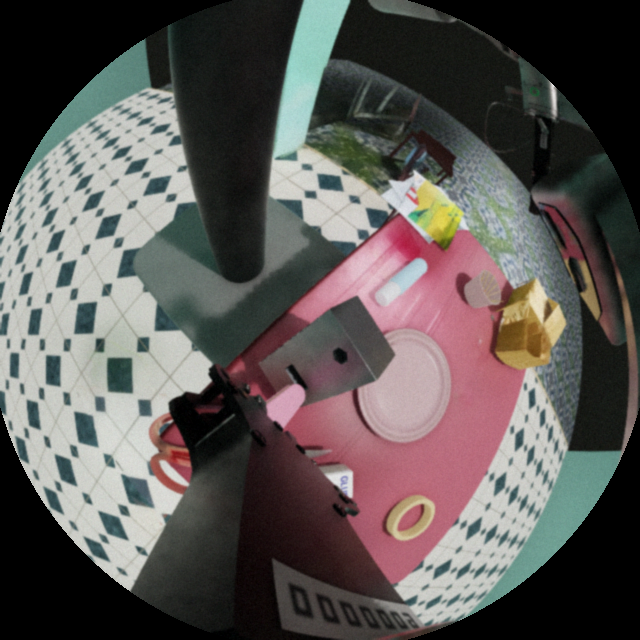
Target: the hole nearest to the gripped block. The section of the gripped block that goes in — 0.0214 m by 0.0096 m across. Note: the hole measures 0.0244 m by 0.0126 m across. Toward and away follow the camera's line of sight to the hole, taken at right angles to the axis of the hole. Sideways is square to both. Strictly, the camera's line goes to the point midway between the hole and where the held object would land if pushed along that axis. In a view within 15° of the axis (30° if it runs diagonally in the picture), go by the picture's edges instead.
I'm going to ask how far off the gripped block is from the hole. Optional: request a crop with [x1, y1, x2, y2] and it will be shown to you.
[250, 340, 350, 440]
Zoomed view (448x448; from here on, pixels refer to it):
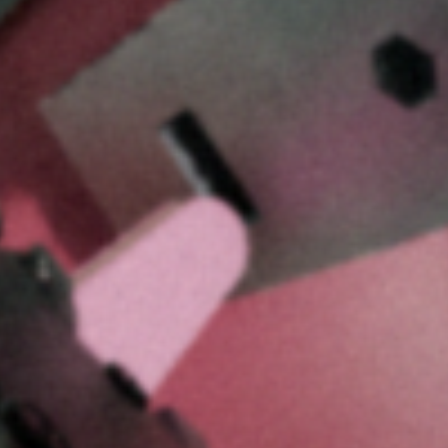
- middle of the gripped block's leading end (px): [223, 219]
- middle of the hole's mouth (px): [208, 173]
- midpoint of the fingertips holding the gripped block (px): [79, 374]
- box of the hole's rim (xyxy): [155, 107, 264, 235]
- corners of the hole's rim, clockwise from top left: [155, 128], [190, 107], [264, 220], [226, 235]
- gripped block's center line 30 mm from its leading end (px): [119, 321]
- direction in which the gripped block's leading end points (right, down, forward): [0.50, -0.36, 0.78]
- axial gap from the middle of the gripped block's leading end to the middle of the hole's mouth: 4.2 mm
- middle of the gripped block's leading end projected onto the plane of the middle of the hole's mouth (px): [237, 208]
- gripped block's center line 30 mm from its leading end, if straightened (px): [107, 309]
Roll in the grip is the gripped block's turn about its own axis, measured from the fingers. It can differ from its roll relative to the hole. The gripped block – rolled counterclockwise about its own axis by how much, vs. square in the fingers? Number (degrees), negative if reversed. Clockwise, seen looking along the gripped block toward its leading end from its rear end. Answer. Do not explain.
-10
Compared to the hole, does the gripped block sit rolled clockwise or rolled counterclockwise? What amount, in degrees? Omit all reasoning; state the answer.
clockwise, 9°
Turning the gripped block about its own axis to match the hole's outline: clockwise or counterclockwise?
counterclockwise
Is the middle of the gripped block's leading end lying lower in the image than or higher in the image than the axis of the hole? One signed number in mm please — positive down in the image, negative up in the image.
+8.3
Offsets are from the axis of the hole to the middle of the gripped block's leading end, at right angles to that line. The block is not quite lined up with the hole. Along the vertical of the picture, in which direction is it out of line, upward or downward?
Downward
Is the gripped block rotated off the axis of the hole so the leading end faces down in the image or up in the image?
up
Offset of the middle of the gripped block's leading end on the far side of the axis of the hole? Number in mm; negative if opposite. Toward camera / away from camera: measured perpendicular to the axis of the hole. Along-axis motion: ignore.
-0.4
